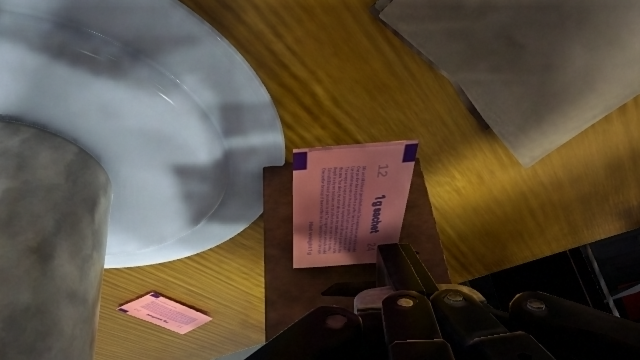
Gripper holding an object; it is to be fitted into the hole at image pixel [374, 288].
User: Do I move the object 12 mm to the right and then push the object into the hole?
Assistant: Yes. It's already straight, so go ahead.

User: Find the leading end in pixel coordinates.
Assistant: (344, 264)

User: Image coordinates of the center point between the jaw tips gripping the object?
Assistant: (391, 267)

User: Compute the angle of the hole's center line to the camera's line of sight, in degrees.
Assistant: 26°

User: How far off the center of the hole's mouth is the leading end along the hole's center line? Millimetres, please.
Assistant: 10 mm

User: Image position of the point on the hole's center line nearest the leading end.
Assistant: (378, 276)

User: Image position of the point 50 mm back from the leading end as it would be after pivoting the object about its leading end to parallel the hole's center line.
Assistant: (359, 177)

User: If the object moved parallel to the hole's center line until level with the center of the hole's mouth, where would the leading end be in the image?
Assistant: (342, 277)

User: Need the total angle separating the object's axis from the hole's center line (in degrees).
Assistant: 2°
